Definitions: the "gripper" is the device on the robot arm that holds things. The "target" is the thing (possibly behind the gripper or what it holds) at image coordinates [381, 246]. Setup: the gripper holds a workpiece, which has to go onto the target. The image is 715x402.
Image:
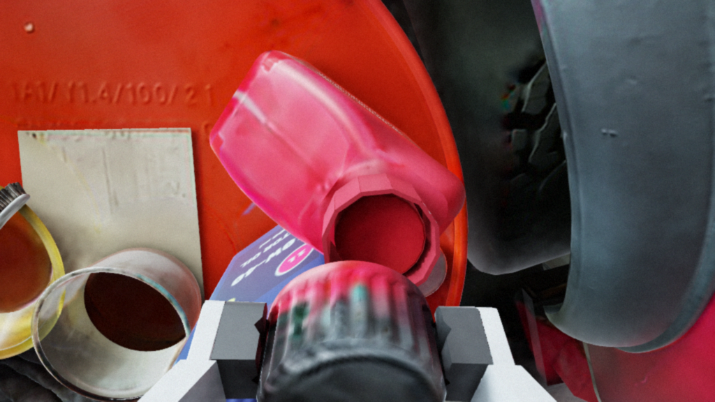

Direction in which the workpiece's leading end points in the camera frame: [-0.03, -0.42, 0.90]
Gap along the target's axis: 27.1 mm
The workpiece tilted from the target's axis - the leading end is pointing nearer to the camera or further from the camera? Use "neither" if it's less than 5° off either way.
Nearer
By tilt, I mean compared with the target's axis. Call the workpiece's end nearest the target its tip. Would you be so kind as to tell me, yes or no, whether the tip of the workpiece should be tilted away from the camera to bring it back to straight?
Yes
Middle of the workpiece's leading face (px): (350, 330)
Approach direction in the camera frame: [-0.04, -0.28, 0.96]
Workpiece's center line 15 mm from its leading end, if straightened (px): (351, 365)
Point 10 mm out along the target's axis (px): (384, 259)
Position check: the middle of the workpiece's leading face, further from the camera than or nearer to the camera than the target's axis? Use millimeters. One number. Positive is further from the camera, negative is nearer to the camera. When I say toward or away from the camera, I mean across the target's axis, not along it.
11.7
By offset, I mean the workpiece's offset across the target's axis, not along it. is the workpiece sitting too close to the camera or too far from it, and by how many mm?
too far from the camera, 11.7 mm
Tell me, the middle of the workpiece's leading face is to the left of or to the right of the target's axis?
Left
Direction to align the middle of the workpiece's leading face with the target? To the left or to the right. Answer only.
Right
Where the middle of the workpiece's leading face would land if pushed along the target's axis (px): (348, 284)
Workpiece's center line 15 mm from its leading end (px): (351, 373)
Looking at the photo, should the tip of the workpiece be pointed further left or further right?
It should be pointed further left.
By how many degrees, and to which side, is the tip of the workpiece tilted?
2° to the right
